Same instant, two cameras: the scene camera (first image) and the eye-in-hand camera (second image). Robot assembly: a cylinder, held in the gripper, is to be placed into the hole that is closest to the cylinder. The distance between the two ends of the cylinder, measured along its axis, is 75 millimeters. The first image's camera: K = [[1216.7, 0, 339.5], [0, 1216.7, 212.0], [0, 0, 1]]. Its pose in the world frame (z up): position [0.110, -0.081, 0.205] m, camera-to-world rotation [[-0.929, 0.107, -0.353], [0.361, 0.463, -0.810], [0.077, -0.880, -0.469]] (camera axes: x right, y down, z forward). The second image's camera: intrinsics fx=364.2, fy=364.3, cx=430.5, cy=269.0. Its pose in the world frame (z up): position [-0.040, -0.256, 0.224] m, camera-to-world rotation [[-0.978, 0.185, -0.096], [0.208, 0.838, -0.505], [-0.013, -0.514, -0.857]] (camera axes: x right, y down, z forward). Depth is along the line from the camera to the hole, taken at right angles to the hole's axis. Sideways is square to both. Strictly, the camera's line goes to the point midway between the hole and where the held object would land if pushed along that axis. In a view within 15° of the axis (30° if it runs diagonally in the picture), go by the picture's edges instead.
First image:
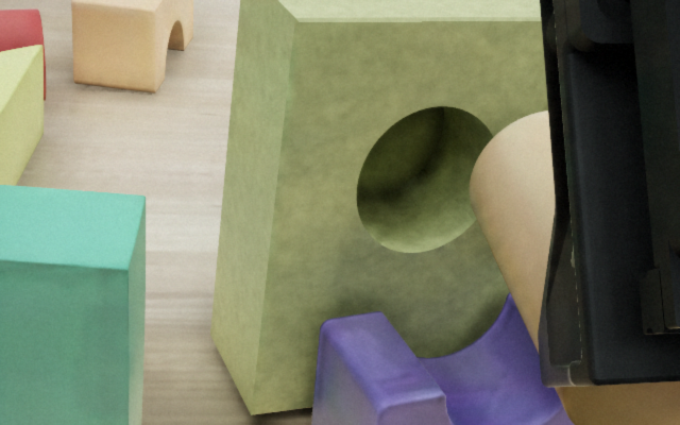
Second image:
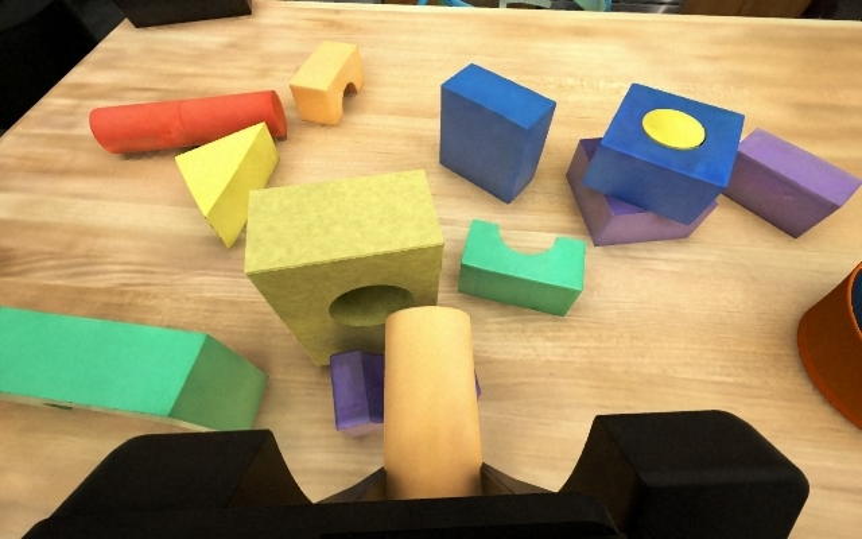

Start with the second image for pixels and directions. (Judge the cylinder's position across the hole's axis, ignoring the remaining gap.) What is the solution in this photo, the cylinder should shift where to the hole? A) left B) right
A
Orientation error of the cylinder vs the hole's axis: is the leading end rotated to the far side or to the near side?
Near side
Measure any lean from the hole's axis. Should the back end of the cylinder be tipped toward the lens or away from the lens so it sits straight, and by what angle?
Toward the lens, 7°
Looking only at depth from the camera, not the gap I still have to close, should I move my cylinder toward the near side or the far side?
Toward the far side.
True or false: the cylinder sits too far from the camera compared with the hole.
False
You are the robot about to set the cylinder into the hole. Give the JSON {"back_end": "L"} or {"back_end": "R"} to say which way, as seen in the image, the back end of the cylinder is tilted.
{"back_end": "L"}
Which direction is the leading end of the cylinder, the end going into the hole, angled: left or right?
right
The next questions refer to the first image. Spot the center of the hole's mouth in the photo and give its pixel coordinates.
(428, 181)
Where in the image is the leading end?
(539, 175)
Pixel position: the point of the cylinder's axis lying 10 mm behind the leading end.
(551, 197)
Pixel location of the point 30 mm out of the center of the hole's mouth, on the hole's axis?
(479, 236)
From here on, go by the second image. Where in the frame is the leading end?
(427, 319)
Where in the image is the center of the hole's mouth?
(372, 307)
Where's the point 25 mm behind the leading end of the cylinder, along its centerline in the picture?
(428, 375)
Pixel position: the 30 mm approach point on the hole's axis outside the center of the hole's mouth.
(380, 367)
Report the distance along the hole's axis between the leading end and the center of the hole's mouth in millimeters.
14 mm
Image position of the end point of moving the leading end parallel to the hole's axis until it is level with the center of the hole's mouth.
(421, 291)
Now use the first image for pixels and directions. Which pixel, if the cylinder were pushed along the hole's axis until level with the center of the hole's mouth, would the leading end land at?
(513, 152)
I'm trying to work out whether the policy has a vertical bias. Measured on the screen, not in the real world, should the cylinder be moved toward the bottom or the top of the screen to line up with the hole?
Bottom
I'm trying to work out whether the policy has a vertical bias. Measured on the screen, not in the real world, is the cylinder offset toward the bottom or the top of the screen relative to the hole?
Top
